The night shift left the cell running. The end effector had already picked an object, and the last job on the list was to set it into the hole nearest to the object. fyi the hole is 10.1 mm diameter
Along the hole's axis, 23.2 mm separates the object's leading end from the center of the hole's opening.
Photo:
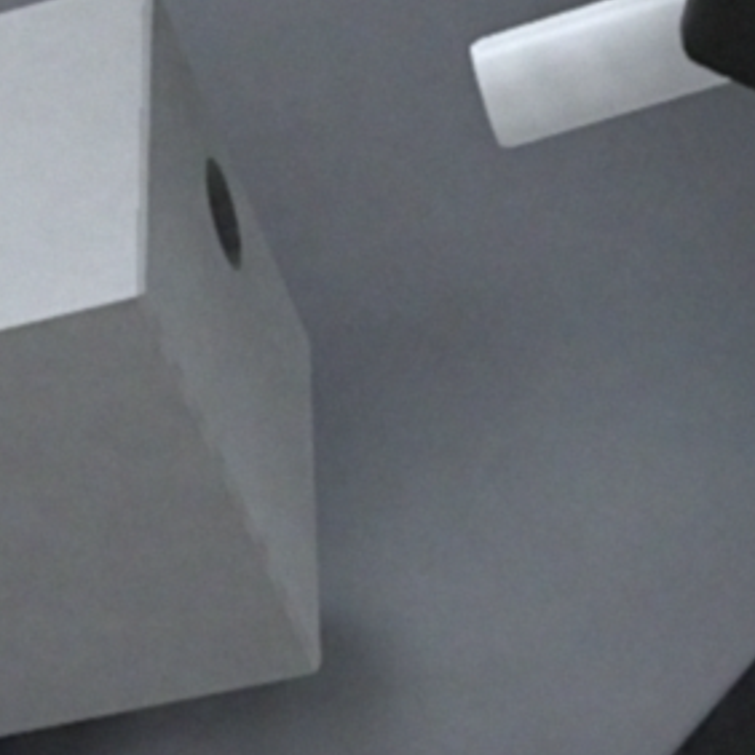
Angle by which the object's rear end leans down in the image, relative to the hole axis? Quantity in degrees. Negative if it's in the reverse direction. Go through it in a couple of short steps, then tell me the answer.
Leading end at (486, 96)
10 mm back along its center line: (601, 61)
If it were straight, that would be at (602, 66)
The difference has a component of 5.5 px up in the image
At about 11.79 px/mm, that's 5.5 / 11.79 = 0.5 mm
Its rear end leans asin(0.5 / 10) = 3° that way, so its leading end points down in the image
So: -3
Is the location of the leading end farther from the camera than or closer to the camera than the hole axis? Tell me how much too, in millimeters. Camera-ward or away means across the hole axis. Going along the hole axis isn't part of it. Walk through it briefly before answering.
Leading end at (486, 96), hole at (223, 213)
Gap along the axis ≈ 23.2 mm
Pushed straight in, it lands at (228, 162)
Its miss has a component of 16.5 px farther from the camera
Scale that way ≈ 2.32 px/mm
Offset = 16.5 / 2.32 = 7.1 mm
So: 7.1 mm farther
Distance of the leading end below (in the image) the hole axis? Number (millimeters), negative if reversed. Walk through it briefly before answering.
Leading end at (486, 96), hole at (223, 213)
Gap along the axis ≈ 23.2 mm
Pushed straight in, it lands at (228, 162)
Its miss has a component of 48.4 px up in the image
Scale that way ≈ 11.48 px/mm
Offset = 48.4 / 11.48 = 4.2 mm
So: -4.2
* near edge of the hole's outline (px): (211, 217)
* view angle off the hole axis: 78 degrees
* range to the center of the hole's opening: 25.8 cm
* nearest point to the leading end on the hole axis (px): (488, 147)
